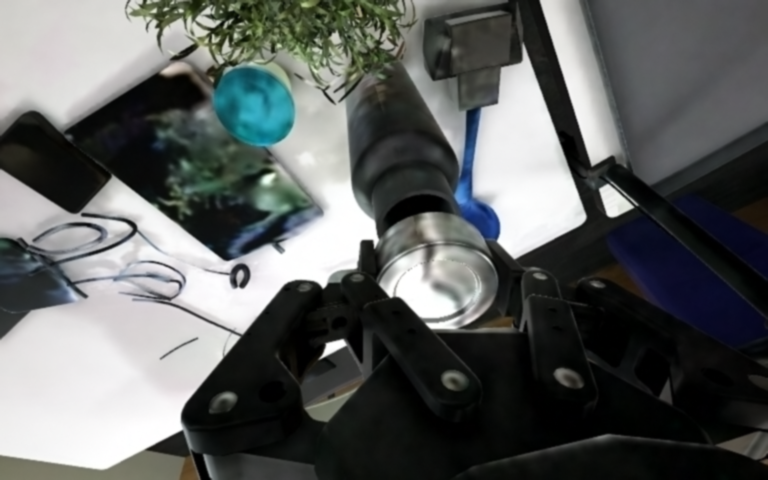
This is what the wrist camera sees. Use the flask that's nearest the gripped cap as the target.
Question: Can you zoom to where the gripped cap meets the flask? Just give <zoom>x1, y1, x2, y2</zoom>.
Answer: <zoom>330, 180, 490, 340</zoom>
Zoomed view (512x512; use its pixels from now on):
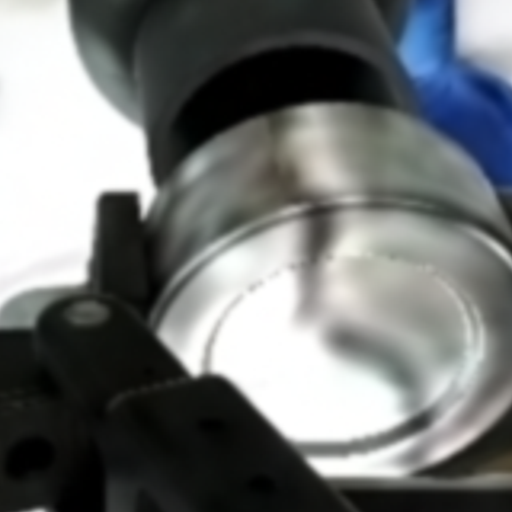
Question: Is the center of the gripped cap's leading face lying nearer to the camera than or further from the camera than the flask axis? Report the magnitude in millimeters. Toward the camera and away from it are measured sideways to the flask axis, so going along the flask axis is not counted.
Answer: Nearer, 0.3 mm
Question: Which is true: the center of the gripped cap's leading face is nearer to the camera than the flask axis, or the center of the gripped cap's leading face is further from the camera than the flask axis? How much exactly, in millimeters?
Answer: Nearer, 0.3 mm
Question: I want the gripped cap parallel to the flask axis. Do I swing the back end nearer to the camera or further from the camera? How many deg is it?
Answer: Further, 7.0°
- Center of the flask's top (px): [286, 148]
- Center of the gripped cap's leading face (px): [315, 256]
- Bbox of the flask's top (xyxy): [148, 30, 423, 248]
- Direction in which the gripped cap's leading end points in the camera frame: [-0.05, -0.58, 0.81]
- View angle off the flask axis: 41.0°
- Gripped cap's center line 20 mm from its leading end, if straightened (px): [346, 356]
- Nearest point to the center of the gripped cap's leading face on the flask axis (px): [320, 256]
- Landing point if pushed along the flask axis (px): [282, 148]
